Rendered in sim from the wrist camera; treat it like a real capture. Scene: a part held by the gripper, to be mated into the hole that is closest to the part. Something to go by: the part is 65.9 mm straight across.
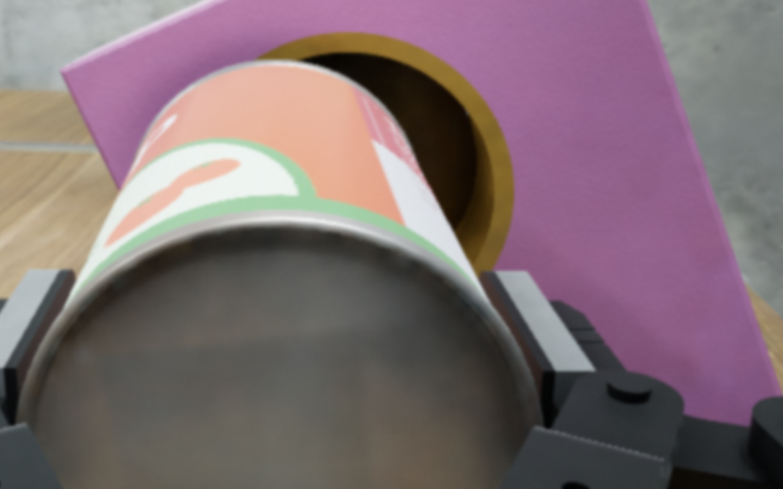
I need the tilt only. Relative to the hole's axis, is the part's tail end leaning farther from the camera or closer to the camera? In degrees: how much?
1° farther
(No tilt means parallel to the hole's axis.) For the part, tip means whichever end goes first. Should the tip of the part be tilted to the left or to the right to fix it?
The tip should be tilted to the right.
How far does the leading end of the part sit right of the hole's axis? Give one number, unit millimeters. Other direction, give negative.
-15.9
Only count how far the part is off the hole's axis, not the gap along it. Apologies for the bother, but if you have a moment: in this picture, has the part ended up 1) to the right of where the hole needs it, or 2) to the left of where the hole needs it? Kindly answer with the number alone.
2
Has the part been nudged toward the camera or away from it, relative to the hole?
Away from it
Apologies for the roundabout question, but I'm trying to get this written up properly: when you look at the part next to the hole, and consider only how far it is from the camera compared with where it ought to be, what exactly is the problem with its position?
It's too far from the camera
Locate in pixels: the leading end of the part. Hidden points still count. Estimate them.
(274, 204)
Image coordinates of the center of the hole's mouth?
(345, 198)
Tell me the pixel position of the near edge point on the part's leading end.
(288, 59)
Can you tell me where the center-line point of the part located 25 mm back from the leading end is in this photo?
(275, 244)
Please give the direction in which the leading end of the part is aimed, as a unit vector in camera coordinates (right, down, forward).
[0.01, -0.29, 0.96]
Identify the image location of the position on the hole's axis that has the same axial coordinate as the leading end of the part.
(345, 204)
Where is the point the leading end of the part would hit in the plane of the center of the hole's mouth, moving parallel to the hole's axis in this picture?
(276, 197)
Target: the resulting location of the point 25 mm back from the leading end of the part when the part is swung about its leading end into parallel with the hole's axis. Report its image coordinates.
(266, 241)
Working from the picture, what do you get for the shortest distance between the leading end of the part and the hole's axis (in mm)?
16.0
